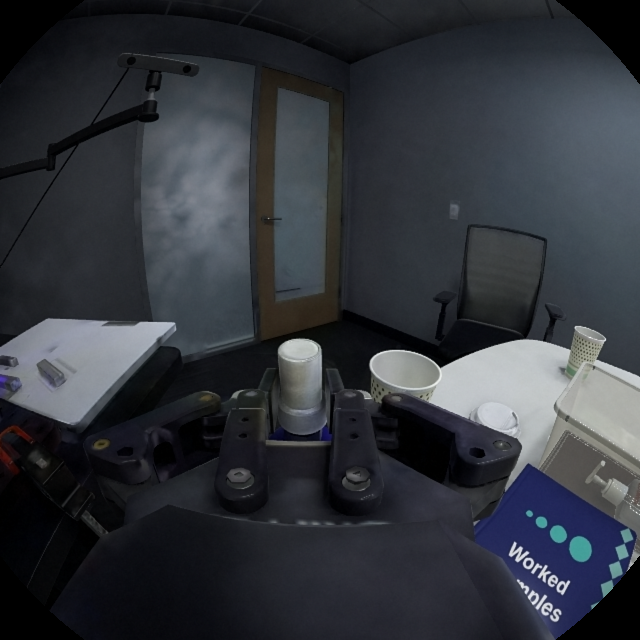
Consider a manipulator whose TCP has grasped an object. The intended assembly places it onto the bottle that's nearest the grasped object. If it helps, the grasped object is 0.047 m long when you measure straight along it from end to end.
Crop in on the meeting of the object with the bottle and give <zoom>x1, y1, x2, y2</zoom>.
<zoom>210, 310, 370, 470</zoom>
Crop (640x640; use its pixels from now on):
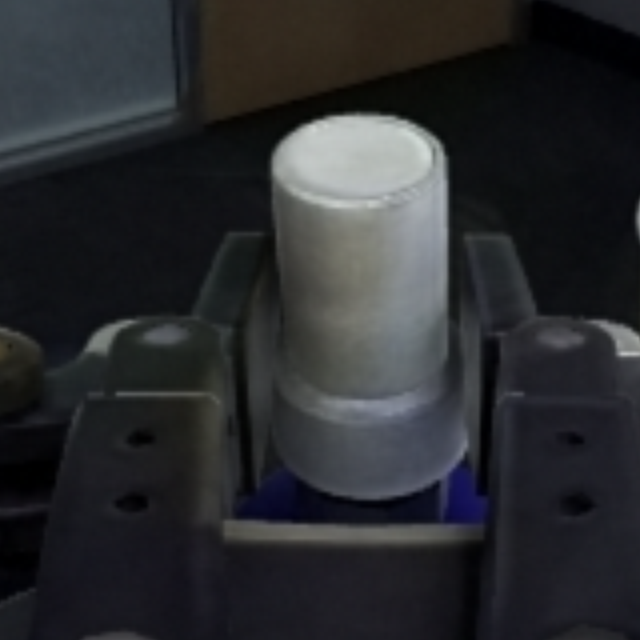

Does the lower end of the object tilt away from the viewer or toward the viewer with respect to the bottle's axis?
Away

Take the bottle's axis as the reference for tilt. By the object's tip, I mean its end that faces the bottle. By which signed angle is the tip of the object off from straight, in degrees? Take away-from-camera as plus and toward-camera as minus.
+5°

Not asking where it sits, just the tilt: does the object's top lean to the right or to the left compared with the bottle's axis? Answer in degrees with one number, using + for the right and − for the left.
-1
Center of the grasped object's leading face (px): [371, 427]
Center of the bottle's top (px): [372, 456]
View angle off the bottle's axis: 48°
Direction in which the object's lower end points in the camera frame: [0.00, 0.90, 0.43]
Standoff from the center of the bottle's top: 0.0056 m
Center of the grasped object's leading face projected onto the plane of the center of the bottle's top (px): [372, 455]
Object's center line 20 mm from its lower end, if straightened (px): [370, 316]
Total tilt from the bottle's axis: 5°
